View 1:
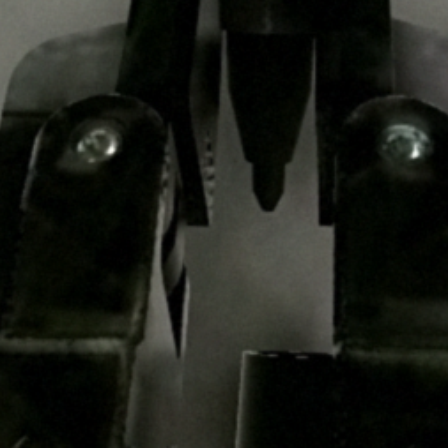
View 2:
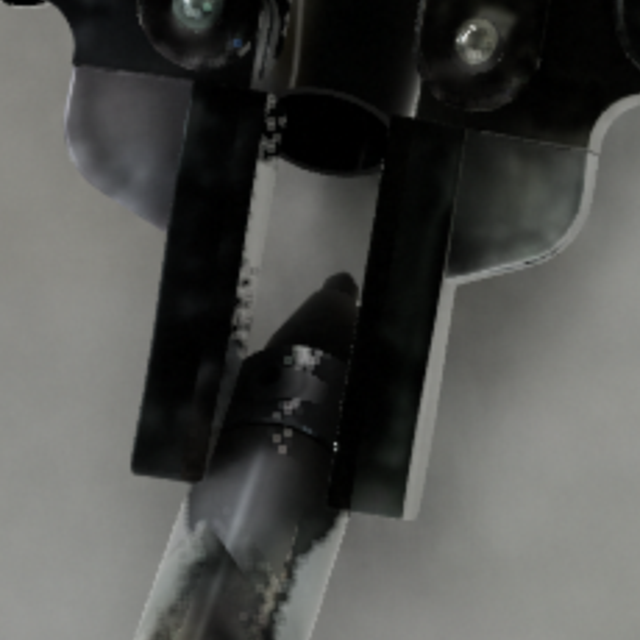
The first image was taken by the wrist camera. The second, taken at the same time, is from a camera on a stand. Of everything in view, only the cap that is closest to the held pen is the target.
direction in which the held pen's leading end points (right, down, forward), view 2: [0.18, -0.55, 0.81]
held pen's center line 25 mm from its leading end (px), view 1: (270, 13)
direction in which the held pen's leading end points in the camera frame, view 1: [-0.01, 0.99, 0.11]
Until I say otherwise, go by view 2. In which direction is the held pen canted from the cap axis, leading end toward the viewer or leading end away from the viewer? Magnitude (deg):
away, 22°
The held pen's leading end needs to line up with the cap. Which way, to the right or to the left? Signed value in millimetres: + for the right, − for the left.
-5
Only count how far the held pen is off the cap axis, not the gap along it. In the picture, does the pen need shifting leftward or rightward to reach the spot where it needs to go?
It needs shifting leftward.
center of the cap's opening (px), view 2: (326, 132)
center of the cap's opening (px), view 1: (308, 355)
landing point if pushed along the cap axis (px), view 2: (377, 140)
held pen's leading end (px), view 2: (345, 276)
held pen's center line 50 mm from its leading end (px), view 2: (245, 571)
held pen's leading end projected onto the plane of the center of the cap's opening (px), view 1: (264, 353)
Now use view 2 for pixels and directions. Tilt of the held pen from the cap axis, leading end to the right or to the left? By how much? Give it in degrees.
right, 3°
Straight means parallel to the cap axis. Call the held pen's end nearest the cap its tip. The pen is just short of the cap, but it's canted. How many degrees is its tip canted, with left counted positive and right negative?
-3°
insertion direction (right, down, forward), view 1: [-0.04, 0.96, -0.28]
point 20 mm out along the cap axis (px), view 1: (311, 186)
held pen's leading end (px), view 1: (268, 212)
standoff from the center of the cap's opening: 17 mm
